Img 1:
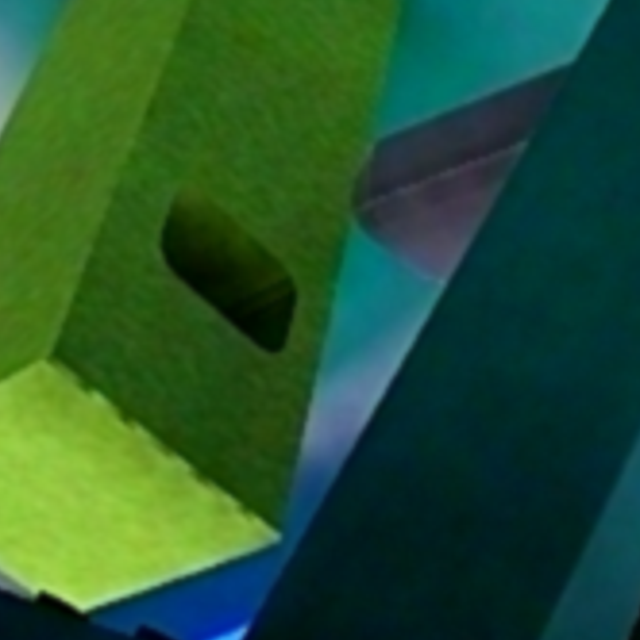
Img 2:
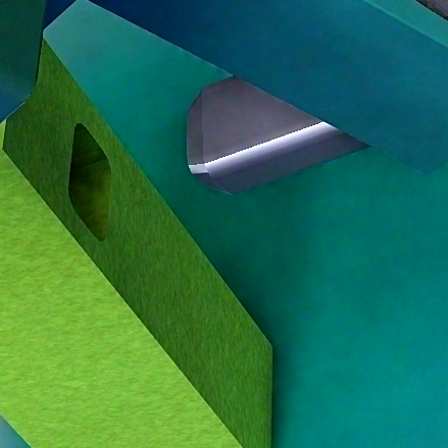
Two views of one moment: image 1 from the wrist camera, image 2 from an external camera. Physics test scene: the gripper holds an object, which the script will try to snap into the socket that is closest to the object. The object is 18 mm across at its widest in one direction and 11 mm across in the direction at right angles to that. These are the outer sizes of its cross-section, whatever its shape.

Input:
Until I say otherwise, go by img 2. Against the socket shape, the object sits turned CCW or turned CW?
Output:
CCW
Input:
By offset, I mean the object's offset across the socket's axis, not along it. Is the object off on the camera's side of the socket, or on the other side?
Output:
the camera's side
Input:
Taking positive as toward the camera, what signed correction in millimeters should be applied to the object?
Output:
-4 mm
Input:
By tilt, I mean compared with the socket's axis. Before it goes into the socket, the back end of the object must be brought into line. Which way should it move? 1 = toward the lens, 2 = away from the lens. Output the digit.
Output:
2
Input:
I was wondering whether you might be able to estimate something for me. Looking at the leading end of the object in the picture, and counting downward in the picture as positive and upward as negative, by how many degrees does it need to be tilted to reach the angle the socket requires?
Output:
-2°
